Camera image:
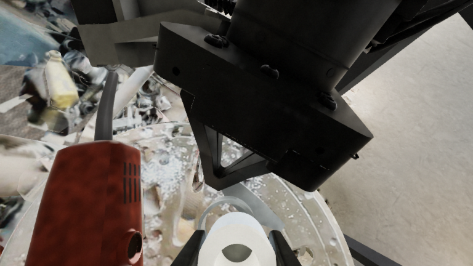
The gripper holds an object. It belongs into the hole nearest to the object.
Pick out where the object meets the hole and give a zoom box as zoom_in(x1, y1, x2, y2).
zoom_in(170, 116, 320, 266)
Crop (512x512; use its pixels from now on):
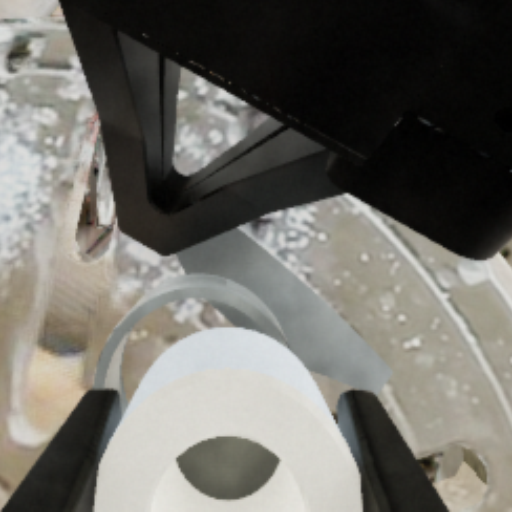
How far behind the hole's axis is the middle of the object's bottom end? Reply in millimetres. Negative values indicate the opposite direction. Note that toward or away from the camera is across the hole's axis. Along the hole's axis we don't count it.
2.6
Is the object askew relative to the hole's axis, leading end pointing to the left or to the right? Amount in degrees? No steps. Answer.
0 deg
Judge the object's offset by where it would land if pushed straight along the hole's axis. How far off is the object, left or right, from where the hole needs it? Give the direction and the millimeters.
6.2 mm right
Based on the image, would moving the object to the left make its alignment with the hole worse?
No
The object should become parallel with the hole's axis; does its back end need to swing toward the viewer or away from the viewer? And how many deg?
Away, 1 deg
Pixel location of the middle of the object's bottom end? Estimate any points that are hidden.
(227, 433)
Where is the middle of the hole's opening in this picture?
(195, 397)
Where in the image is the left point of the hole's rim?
(103, 390)
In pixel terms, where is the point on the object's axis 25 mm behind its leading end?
(227, 499)
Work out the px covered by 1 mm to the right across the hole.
5.3
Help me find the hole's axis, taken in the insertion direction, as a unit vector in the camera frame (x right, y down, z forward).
[0.00, 0.24, 0.97]
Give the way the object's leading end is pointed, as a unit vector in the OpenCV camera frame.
[0.00, 0.25, 0.97]
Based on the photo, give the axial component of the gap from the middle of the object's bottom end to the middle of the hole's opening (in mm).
9.4 mm
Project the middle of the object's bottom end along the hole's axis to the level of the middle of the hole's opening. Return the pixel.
(227, 415)
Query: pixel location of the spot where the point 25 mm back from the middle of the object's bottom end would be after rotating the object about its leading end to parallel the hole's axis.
(228, 503)
